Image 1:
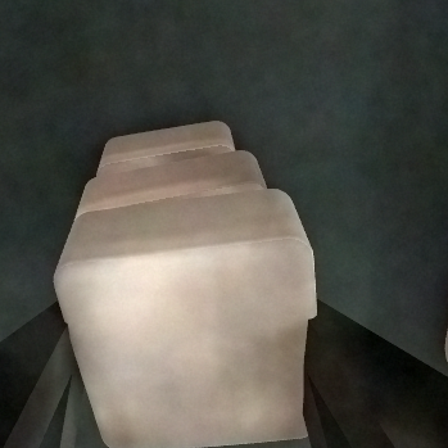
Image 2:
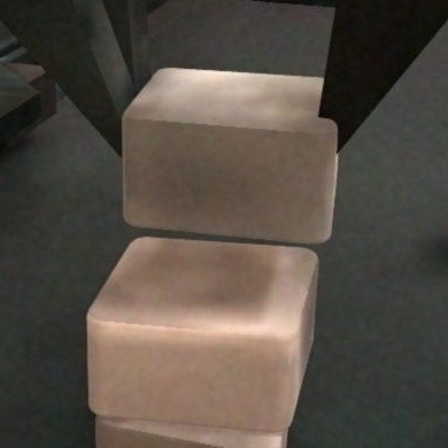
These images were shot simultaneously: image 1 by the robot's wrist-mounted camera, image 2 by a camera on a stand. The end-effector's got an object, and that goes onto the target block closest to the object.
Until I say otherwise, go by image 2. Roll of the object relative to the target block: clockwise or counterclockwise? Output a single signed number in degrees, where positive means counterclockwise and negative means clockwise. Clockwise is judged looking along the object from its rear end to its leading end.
-1
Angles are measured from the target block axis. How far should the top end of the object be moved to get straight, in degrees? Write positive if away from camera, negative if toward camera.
-2°
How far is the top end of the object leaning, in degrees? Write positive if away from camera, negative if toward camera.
+2°
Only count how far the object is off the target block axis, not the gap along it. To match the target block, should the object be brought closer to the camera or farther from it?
Closer
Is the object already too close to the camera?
No
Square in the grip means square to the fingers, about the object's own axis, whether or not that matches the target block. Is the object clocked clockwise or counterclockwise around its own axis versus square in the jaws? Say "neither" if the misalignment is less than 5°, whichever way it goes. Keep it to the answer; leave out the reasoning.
counterclockwise
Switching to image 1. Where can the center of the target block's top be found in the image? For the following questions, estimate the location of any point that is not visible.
(179, 281)
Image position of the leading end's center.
(194, 296)
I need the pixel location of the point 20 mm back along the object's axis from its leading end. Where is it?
(197, 357)
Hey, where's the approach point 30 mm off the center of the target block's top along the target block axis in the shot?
(181, 367)
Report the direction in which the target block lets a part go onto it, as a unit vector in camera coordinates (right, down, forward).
[-0.03, -0.42, 0.91]
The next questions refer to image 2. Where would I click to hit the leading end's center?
(233, 200)
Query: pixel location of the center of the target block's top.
(210, 277)
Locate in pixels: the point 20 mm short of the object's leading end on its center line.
(236, 103)
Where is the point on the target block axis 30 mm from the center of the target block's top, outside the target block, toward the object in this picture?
(214, 136)
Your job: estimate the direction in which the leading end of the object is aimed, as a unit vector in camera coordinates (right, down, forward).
[-0.03, 0.95, 0.31]
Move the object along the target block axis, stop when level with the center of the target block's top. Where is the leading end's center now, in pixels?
(231, 268)
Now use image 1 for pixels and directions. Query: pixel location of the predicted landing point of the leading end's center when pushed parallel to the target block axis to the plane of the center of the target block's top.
(192, 258)
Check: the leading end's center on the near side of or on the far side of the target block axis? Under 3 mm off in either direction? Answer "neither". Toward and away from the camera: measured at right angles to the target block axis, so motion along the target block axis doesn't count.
near side
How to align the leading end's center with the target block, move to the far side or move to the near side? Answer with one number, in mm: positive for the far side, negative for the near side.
5.4
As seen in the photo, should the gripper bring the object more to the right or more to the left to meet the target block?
It should bring it more to the left.
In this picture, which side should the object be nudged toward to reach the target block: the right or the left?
It should be nudged toward the left.
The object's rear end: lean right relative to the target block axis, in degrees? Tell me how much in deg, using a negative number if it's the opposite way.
-1
